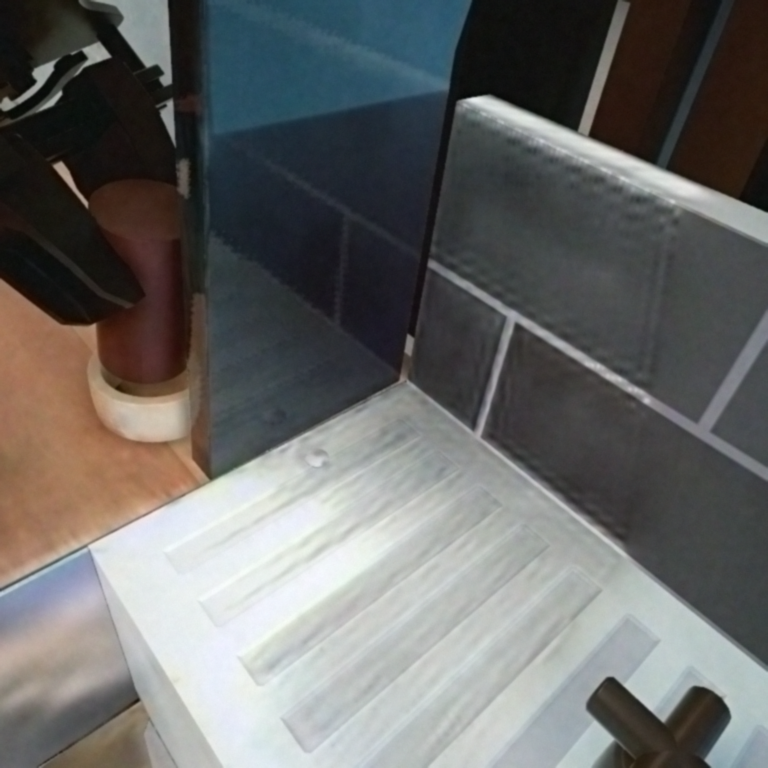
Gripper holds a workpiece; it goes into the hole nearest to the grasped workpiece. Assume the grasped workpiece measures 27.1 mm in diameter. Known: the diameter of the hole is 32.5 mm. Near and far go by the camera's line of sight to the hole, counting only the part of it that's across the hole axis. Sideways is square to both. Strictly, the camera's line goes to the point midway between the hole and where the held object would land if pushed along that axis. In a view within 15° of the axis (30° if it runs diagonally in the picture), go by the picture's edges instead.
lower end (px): (146, 351)
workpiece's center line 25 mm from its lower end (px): (146, 288)
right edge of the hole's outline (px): (210, 353)
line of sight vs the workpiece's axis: 44.7 degrees
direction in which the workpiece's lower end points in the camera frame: [-0.27, 0.67, 0.69]
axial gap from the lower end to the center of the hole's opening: 6 mm
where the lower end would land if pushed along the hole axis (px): (148, 366)

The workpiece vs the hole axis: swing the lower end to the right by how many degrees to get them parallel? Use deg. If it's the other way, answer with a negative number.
6.8

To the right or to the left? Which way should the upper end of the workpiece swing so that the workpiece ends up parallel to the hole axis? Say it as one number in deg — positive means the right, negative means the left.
-6.8

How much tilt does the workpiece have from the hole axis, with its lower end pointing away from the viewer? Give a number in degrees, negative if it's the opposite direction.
7.8

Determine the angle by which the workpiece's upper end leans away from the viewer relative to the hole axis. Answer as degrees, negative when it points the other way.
-7.8

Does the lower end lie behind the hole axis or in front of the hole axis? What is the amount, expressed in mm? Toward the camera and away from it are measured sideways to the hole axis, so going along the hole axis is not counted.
2 mm in front

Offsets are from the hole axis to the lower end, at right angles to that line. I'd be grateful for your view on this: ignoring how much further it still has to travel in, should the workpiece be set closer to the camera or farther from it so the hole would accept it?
farther
